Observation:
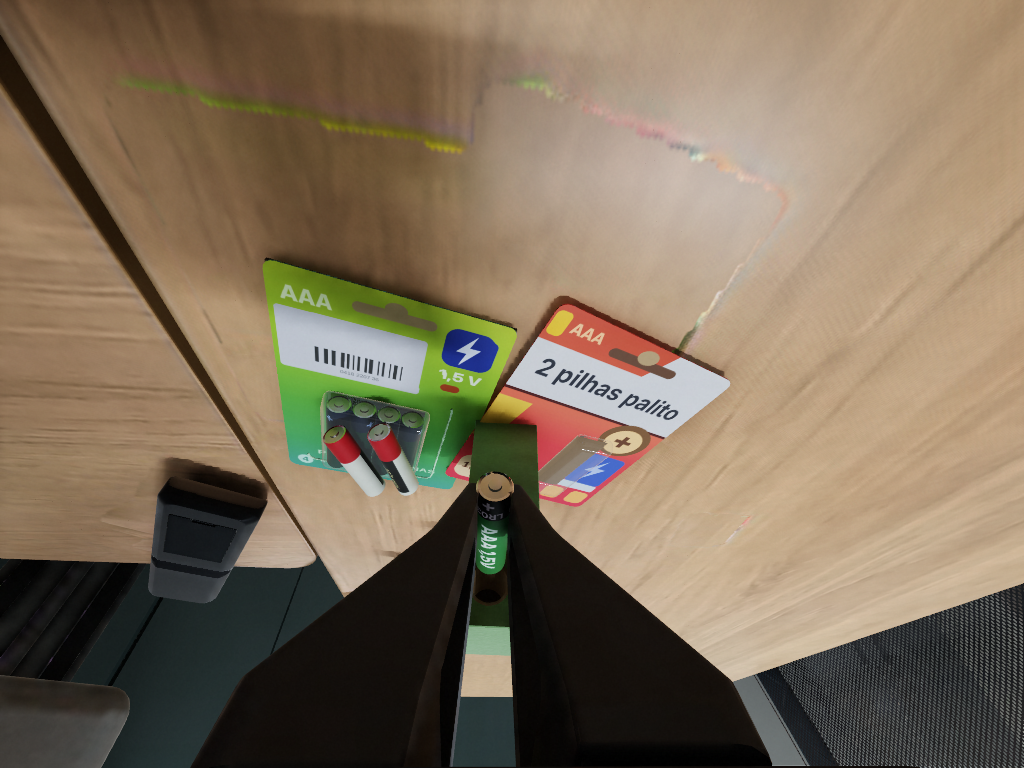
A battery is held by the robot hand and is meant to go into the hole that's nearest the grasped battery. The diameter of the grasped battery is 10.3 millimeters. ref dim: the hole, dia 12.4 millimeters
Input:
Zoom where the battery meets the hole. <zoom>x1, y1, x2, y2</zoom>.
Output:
<zoom>410, 500, 540, 630</zoom>
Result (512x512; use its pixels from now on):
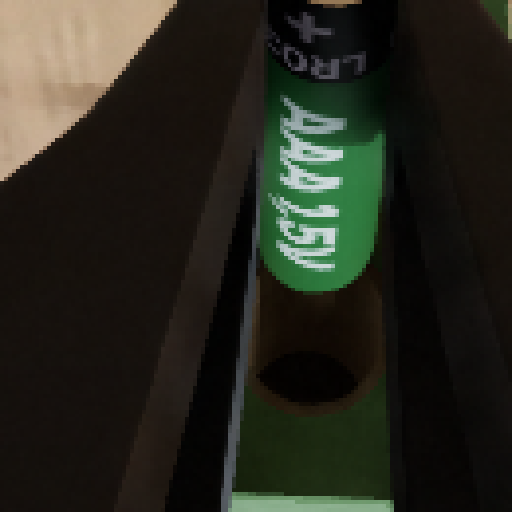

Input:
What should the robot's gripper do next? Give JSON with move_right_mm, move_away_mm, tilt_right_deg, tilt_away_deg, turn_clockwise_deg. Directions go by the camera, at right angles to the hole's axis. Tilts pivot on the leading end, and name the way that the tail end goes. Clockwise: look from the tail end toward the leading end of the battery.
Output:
{"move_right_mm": 0.4, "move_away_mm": -6.4, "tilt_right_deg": 1, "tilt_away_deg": -4, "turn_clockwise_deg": 0}

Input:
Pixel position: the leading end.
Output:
(316, 235)

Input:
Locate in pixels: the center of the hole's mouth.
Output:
(313, 324)

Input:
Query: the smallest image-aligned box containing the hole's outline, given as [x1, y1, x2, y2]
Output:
[239, 248, 385, 404]

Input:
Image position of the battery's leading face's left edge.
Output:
(257, 231)

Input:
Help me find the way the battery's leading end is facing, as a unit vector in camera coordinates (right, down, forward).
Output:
[-0.07, 0.76, 0.65]

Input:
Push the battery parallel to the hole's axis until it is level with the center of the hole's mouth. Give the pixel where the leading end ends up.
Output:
(315, 246)
